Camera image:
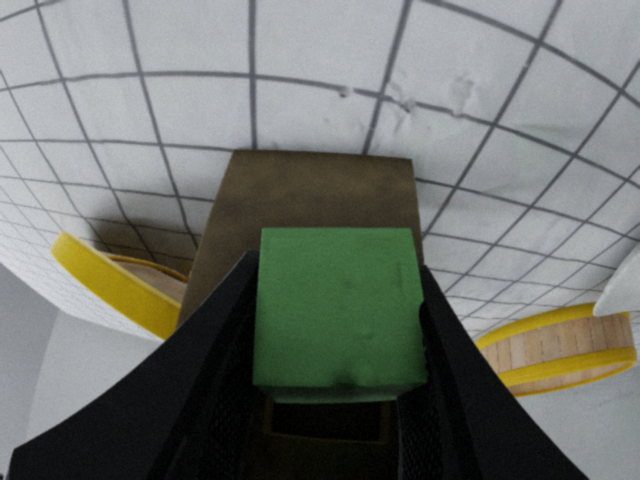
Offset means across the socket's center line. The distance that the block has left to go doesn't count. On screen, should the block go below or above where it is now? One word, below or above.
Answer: below
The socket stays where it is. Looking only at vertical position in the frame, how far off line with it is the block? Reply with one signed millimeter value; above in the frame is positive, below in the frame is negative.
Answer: +10.3 mm
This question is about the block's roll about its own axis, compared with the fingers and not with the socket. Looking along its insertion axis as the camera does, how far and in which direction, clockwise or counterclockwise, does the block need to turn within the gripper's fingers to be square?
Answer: It needs to turn 6° clockwise in the fingers.
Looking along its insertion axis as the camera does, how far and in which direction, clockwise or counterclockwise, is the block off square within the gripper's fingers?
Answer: It's 6° counterclockwise off square in the fingers.
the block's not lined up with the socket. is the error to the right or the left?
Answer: to the right
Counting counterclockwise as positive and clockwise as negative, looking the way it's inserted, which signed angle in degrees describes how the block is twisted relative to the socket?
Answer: 6°
